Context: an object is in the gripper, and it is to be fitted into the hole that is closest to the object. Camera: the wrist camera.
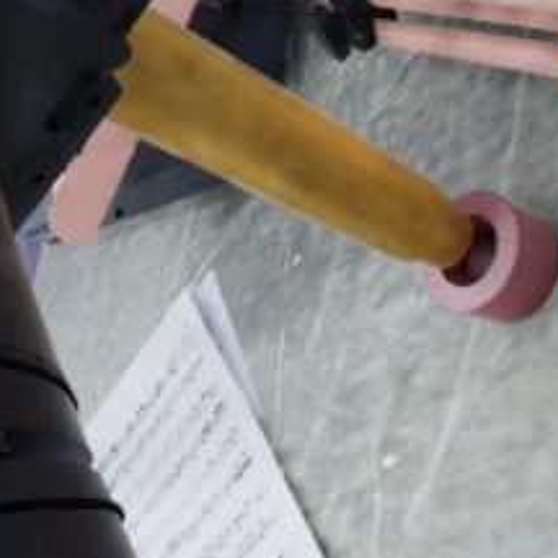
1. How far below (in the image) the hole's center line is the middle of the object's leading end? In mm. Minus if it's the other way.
-1.4
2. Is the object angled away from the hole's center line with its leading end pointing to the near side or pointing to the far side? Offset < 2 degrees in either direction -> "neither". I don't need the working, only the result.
neither
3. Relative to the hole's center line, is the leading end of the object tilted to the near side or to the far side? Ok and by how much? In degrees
0.0 degrees
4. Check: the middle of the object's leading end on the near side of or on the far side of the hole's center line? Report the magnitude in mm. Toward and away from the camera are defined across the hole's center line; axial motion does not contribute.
far side, 7.4 mm
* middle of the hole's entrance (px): [467, 250]
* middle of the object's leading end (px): [449, 240]
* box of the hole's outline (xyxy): [439, 214, 497, 287]
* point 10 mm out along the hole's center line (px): [451, 245]
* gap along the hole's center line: 3.9 mm
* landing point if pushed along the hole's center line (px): [455, 242]
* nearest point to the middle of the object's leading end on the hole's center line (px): [461, 248]
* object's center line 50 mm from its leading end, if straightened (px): [359, 207]
